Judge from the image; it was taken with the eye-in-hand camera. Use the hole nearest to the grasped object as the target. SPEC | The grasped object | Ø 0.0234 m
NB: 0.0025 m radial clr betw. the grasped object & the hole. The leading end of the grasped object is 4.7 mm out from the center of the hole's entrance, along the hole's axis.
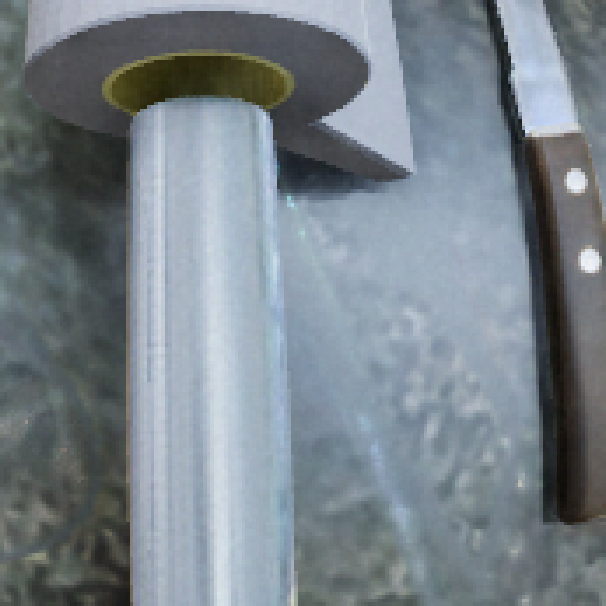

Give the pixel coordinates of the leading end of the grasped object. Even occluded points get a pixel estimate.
(200,125)
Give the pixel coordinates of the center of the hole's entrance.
(198,91)
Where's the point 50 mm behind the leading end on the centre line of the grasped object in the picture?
(209,442)
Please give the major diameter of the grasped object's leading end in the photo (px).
143 px
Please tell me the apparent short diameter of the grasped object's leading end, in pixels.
57 px
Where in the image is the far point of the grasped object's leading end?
(201,151)
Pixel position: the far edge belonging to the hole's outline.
(199,120)
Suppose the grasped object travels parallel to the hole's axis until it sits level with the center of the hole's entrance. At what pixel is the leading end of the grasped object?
(200,99)
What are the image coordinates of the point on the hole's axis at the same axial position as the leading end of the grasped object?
(199,118)
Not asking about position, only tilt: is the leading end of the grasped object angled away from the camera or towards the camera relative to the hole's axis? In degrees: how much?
Away, 4.7°
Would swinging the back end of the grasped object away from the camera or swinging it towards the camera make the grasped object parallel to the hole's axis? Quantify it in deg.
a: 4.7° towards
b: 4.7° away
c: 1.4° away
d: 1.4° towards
b
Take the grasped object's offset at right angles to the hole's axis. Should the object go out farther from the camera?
No
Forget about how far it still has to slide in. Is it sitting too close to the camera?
No
